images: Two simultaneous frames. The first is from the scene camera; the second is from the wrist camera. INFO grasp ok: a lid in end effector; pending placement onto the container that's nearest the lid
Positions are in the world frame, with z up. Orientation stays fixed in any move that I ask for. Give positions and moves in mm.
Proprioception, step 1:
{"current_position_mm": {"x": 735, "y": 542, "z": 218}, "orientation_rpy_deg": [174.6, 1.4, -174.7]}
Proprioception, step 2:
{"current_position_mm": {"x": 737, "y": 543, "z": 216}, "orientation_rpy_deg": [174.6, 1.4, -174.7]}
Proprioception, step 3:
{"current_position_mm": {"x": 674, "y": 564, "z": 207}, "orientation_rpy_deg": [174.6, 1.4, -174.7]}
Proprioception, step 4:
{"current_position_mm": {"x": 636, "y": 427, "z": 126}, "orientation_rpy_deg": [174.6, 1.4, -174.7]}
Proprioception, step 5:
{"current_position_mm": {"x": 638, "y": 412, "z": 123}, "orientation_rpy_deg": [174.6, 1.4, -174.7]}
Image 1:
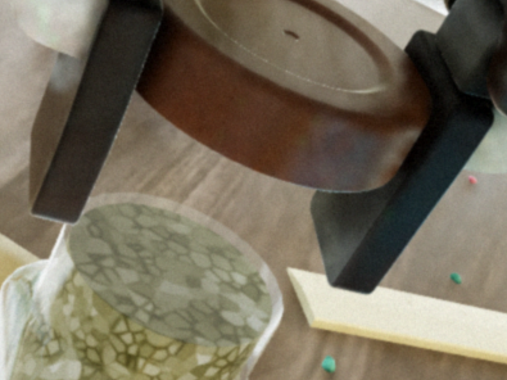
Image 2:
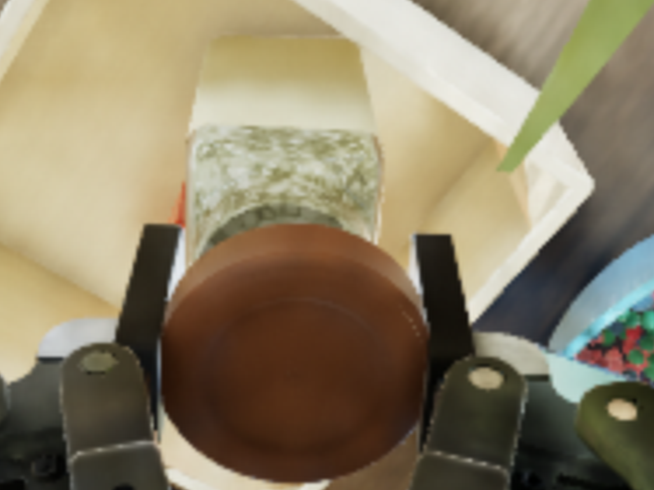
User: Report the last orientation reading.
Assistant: [174.6, 1.4, -174.7]
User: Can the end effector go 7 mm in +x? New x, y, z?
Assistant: {"x": 645, "y": 412, "z": 123}
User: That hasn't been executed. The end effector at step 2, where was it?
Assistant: {"x": 737, "y": 543, "z": 216}
